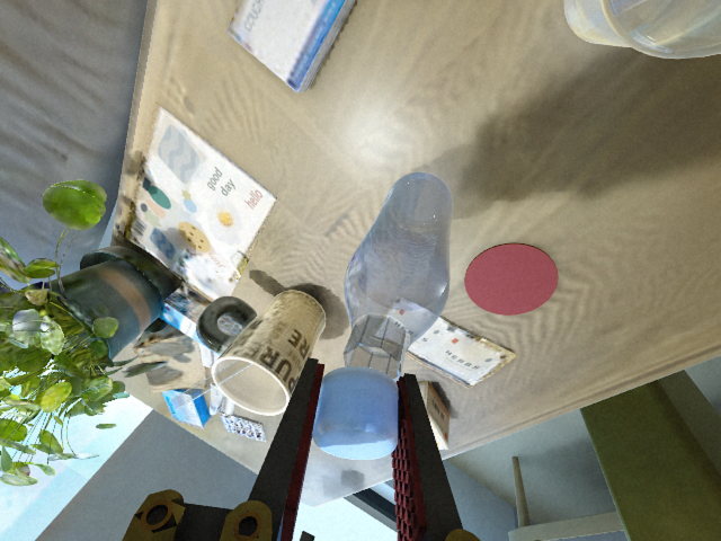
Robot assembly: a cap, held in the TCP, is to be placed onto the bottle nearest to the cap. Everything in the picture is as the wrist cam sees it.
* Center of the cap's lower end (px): (359, 386)
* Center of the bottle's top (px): (371, 365)
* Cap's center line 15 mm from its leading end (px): (356, 423)
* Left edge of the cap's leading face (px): (320, 381)
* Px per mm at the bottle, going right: 2.4
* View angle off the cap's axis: 60°
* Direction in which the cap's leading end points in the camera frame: [0.07, -0.64, 0.77]
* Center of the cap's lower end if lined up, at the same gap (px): (366, 382)
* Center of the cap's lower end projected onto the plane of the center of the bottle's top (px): (364, 369)
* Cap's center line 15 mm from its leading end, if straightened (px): (348, 419)
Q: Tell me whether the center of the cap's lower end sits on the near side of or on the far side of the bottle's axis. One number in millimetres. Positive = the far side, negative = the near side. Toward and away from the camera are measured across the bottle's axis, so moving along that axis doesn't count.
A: 4.2
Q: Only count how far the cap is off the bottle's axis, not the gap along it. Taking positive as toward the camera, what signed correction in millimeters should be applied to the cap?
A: +4.2 mm
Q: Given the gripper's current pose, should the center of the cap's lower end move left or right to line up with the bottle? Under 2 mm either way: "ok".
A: Right
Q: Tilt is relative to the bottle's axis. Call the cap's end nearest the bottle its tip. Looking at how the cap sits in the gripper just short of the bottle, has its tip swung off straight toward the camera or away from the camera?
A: Its tip has swung 6° toward the camera.
